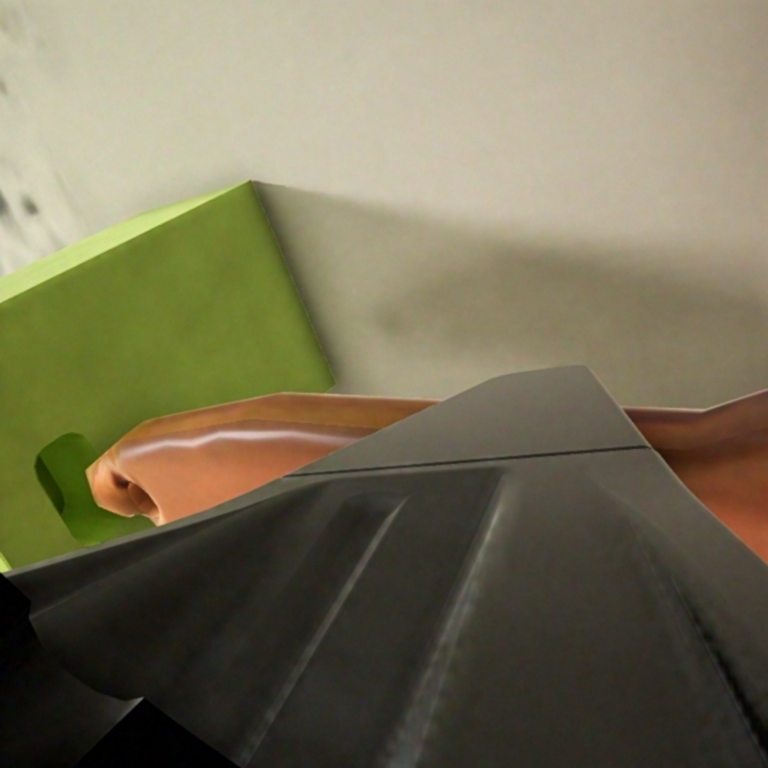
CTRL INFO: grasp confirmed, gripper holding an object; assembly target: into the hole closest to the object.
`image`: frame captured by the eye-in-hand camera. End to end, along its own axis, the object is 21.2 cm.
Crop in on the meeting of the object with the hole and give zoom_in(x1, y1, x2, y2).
zoom_in(0, 300, 400, 700)
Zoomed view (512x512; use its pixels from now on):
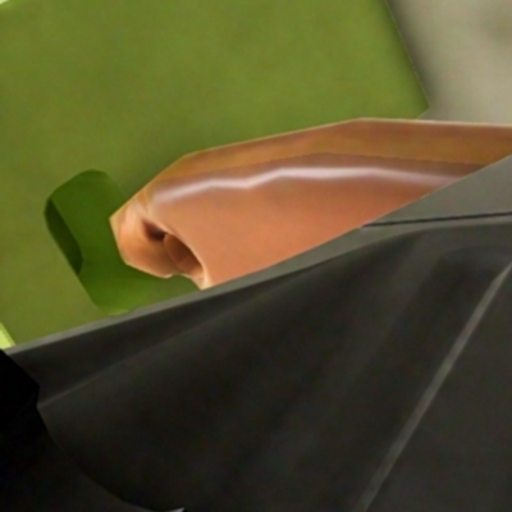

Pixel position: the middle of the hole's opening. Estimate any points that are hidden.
[105, 242]

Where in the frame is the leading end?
[124, 221]

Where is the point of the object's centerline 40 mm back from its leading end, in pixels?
[306, 234]

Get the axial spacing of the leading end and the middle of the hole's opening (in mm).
9.0 mm

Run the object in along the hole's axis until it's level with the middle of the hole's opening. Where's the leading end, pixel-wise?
[92, 219]

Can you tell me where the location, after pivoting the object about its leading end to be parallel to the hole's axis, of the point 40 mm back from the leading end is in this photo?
[303, 234]

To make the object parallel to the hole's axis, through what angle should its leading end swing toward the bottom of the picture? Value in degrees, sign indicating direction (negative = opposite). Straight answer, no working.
0

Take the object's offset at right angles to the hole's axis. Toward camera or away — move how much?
2.6 mm away from the camera.

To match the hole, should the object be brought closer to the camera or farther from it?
Farther

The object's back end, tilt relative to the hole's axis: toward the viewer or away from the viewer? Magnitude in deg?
Away, 1°
